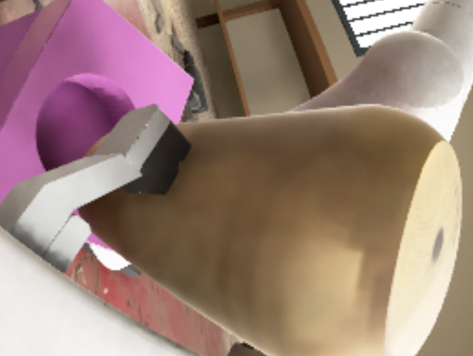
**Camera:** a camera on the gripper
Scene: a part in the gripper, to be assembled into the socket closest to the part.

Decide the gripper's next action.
Tilt the part's rear end 2.4° toward the top of the picture and 10.7° away from the viewer, pivoting on its leading end. Shift the part 24 mm toward the top of the picture and 8 mm toward the viewer. Then guide it straight in.
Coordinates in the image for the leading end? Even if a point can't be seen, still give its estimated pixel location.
[131, 188]
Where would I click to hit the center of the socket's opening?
[93, 135]
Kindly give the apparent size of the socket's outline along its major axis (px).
124
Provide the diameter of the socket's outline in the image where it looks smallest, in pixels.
105
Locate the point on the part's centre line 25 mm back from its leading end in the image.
[159, 196]
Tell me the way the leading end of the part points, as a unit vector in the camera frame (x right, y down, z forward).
[-0.57, 0.05, 0.82]
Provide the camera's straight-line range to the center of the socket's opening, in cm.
18.8 cm
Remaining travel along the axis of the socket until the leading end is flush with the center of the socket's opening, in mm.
25 mm
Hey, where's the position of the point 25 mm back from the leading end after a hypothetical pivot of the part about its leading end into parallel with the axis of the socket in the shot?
[169, 194]
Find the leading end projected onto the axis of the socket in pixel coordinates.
[122, 135]
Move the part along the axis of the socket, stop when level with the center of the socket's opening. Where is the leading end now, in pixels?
[102, 183]
